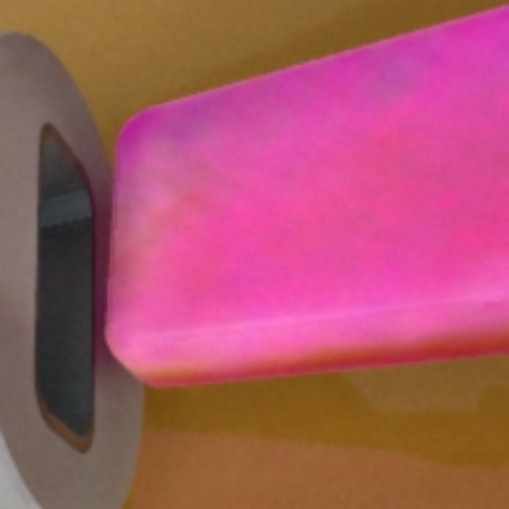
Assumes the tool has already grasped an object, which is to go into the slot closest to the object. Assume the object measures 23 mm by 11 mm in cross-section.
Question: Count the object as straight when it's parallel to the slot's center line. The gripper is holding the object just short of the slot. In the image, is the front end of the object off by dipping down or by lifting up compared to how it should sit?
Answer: up
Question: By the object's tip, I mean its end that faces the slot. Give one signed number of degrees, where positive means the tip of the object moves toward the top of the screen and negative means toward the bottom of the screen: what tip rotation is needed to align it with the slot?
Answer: -2
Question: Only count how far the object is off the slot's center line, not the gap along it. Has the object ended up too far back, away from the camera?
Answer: Yes
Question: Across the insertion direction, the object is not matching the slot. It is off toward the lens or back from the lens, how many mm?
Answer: Back from the lens, 9.0 mm.
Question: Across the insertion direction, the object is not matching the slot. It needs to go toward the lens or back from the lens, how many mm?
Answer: Toward the lens, 9.0 mm.
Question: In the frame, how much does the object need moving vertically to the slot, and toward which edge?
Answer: 1.7 mm, toward the bottom edge
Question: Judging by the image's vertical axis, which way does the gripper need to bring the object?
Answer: Down
